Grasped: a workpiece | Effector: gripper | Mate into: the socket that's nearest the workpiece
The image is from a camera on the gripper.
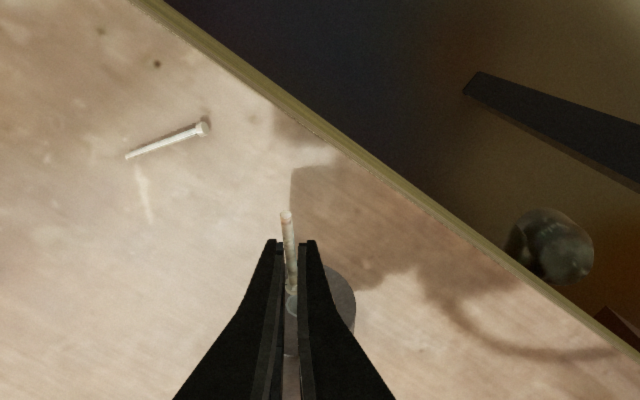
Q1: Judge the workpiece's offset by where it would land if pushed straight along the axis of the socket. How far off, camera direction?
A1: 6.2 mm too close to the camera.

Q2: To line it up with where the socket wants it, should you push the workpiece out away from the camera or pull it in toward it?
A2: Push out

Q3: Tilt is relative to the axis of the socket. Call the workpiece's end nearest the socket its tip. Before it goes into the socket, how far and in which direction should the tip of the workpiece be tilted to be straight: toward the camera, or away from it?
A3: 2.1° toward the camera

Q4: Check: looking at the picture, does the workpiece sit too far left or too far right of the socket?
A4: Too far left
